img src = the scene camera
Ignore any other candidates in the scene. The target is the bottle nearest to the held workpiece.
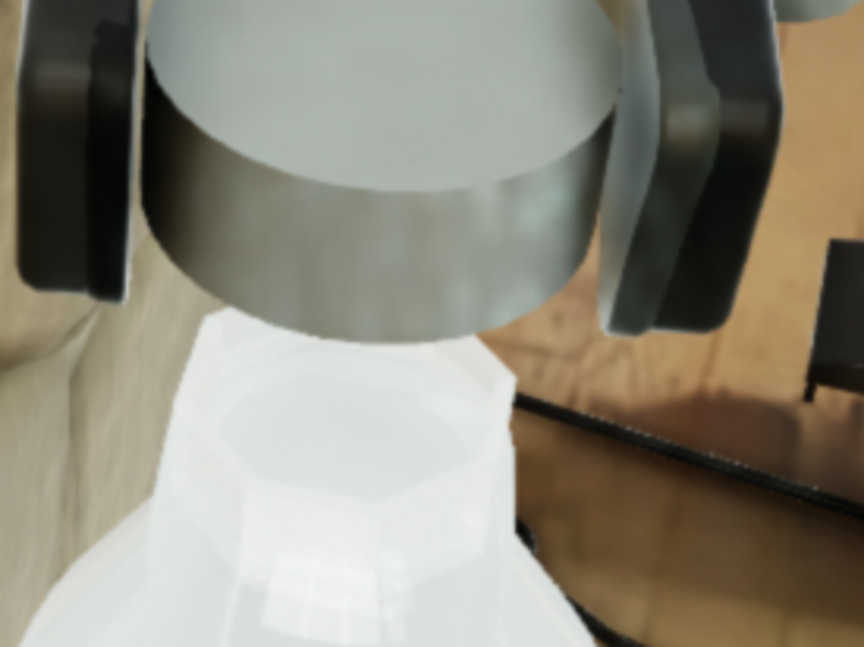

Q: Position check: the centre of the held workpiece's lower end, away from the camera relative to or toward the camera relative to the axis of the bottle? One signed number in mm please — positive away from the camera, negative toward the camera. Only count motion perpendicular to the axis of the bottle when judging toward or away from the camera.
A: -3

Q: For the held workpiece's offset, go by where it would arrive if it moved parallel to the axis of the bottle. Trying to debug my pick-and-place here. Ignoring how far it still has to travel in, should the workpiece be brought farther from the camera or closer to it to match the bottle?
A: Farther
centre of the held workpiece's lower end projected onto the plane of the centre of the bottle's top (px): [343, 420]
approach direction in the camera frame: [-0.01, 0.75, 0.66]
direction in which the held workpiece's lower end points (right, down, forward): [-0.02, 0.76, 0.64]
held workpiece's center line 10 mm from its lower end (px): [380, 67]
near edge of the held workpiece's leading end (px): [351, 343]
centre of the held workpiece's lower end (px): [366, 192]
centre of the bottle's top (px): [345, 391]
